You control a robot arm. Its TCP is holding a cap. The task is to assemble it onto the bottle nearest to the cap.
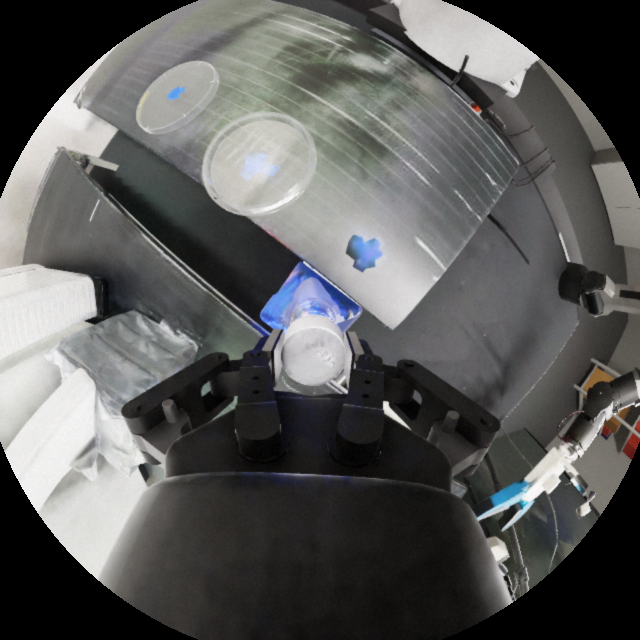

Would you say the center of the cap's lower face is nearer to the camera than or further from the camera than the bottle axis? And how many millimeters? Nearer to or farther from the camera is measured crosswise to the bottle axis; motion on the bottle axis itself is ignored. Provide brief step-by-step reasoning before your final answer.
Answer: Leading end at (313, 343), bottle at (314, 332)
Gap along the axis ≈ 13.3 mm
Pushed straight on, it lands at (313, 336)
Its miss has a component of 4.0 px further from the camera
Scale that way ≈ 1.29 px/mm
Offset = 4.0 / 1.29 = 3.1 mm
Final answer: 3.1 mm further
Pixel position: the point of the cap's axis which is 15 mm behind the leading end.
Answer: (313, 352)
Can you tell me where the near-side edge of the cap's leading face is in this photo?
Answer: (314, 314)
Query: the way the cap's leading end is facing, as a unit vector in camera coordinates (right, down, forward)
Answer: [-0.02, -0.30, 0.95]
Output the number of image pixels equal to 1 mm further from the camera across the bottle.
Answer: 1.3
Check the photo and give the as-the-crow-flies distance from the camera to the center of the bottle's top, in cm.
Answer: 17.2 cm
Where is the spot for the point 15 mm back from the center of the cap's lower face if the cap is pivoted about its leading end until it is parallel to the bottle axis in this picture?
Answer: (313, 352)
